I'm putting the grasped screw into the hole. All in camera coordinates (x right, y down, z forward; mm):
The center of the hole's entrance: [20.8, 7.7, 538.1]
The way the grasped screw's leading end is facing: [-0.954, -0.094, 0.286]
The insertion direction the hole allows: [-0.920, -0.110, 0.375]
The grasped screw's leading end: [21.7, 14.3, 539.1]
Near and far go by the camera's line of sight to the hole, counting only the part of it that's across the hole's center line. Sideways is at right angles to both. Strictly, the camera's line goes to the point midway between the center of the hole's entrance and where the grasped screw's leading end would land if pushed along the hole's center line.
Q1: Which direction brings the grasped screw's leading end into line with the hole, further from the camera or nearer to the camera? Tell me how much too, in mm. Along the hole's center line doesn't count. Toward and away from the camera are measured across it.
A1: 1.6 mm nearer
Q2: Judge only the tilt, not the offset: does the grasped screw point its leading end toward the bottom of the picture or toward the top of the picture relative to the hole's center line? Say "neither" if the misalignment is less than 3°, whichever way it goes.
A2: neither
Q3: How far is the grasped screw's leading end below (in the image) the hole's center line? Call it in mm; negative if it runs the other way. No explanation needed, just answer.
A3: 6.5
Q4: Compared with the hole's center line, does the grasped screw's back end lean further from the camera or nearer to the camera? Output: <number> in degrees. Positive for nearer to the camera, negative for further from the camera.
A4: -5
